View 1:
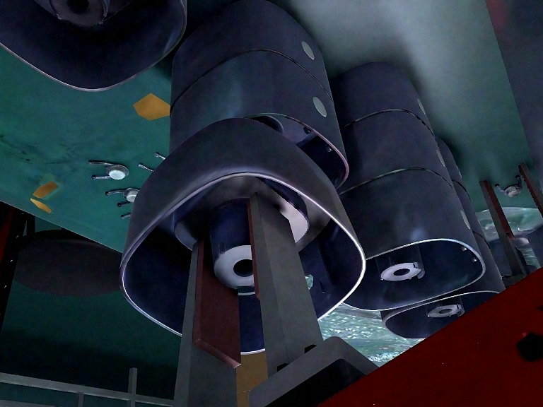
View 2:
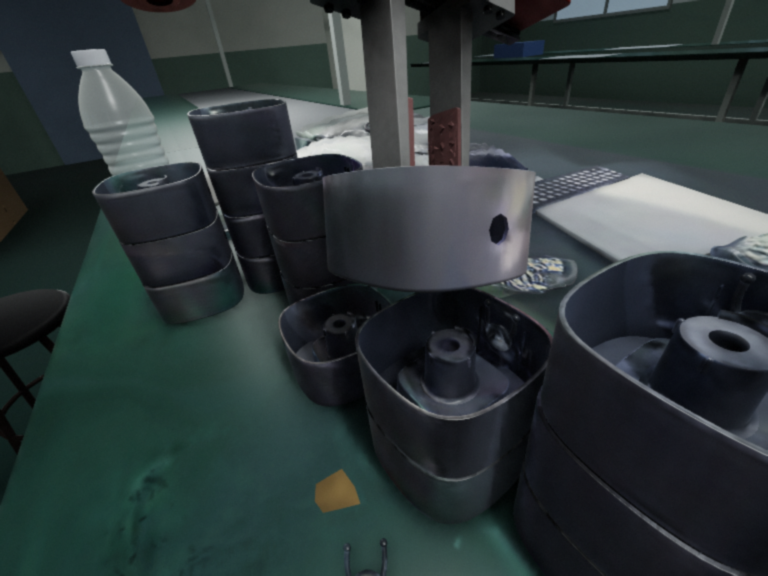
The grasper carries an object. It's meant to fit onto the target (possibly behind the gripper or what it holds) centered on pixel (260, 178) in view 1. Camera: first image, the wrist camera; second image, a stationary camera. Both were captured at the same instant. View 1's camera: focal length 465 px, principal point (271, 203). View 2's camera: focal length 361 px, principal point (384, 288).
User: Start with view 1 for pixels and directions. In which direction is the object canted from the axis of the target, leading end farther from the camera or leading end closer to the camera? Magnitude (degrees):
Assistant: 21 deg farther
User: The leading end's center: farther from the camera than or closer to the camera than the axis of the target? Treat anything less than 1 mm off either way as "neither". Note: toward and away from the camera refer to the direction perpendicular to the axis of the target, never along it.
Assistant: Closer
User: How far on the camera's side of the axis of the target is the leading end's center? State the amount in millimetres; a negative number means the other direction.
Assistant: 15.2
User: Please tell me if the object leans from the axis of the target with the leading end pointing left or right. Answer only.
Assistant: Left
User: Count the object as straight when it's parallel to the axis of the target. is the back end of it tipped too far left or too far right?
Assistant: right
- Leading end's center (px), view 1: (238, 210)
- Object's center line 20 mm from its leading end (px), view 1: (241, 238)
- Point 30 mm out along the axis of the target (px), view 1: (265, 228)
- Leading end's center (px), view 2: (423, 270)
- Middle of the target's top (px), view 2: (450, 336)
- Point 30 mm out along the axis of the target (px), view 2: (451, 284)
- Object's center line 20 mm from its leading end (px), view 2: (423, 227)
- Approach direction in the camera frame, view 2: [0.09, 0.83, 0.55]
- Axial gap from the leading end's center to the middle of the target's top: 28.3 mm
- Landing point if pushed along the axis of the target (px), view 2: (424, 317)
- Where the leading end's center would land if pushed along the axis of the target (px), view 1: (235, 161)
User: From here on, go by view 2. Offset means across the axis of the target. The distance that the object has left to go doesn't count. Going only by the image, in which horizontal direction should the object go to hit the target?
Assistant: Rightward
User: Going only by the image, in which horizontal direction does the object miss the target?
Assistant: Leftward
